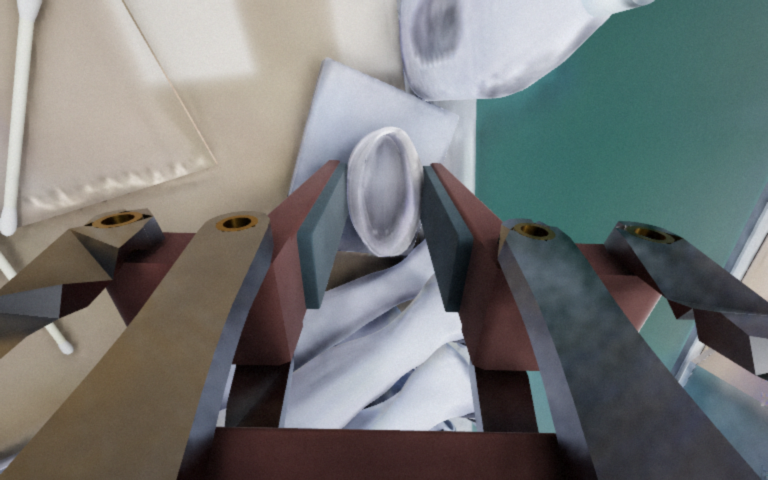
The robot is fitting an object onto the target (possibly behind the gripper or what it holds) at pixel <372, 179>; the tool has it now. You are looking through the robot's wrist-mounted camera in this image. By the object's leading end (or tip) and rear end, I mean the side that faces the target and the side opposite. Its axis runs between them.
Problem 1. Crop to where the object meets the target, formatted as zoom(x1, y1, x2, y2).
zoom(150, 0, 490, 340)
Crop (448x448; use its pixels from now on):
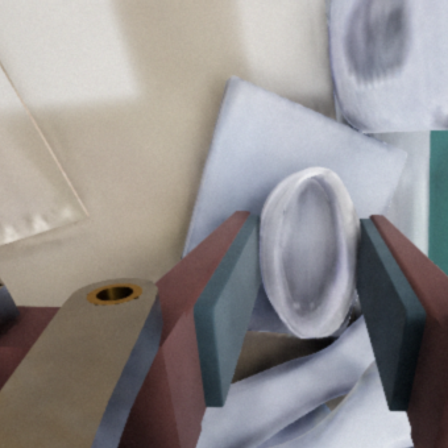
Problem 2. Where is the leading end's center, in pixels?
(303, 246)
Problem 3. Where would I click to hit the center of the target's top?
(292, 236)
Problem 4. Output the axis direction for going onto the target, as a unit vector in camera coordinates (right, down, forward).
[-0.37, -0.39, 0.84]
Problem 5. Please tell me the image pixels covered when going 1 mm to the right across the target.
2.9
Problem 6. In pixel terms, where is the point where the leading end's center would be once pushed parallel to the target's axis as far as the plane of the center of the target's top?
(298, 243)
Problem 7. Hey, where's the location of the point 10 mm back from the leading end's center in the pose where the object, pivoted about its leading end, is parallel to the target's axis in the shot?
(315, 254)
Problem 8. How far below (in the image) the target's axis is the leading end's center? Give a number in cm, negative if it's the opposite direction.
0.25
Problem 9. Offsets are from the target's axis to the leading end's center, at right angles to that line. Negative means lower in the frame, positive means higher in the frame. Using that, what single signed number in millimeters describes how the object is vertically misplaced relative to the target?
-2.5 mm
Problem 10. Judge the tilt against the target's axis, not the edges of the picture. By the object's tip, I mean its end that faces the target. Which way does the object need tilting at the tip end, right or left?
Left
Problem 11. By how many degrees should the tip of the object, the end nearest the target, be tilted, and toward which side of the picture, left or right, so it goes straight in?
12° to the left
